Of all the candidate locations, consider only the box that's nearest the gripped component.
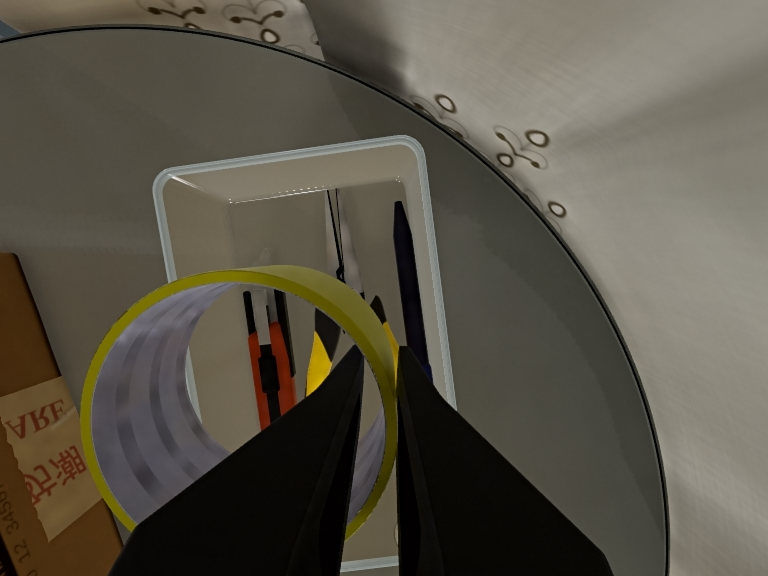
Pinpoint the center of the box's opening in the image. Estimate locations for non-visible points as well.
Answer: (316, 370)

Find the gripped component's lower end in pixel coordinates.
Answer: (285, 374)

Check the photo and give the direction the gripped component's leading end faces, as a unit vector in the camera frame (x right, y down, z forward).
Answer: [0.01, -0.09, 1.00]

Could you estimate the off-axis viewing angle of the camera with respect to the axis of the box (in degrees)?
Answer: 19

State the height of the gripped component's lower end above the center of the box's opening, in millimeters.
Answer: 2.6

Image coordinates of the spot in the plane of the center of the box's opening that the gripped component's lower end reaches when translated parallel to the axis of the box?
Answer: (287, 372)

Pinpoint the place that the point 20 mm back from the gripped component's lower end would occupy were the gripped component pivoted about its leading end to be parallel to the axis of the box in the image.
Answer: (269, 392)

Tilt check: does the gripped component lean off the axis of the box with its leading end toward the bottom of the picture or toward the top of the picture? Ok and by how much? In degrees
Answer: 1° up

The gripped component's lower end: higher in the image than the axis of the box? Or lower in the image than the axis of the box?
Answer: lower

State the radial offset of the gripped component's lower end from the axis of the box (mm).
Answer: 11.4
